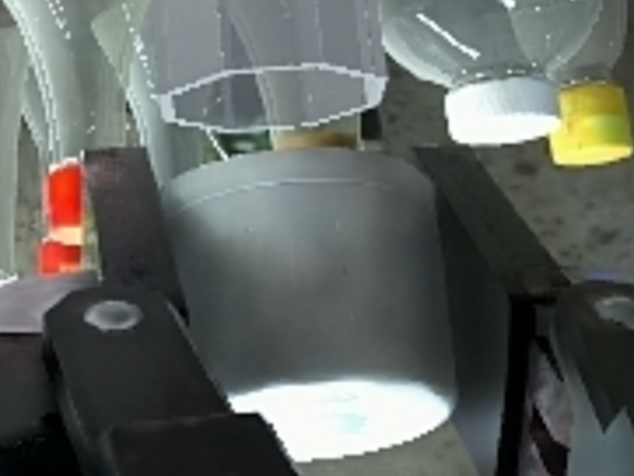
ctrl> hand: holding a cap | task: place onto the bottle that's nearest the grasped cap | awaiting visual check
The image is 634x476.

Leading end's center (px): [284, 210]
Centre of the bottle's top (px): [271, 100]
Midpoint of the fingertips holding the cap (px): [271, 223]
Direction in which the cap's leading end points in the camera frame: [-0.04, -0.83, 0.55]
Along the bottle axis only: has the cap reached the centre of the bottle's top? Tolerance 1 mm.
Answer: No
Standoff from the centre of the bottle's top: 13 mm
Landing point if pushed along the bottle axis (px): [272, 100]
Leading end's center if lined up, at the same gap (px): [282, 211]
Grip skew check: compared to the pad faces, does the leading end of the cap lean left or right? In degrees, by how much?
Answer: Left, 1 degree
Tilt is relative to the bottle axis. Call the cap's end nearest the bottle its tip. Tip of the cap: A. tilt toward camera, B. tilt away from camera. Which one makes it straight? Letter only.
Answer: A
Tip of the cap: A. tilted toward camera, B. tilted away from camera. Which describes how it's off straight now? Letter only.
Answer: B
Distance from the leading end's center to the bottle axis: 0 mm
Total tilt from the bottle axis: 12 degrees
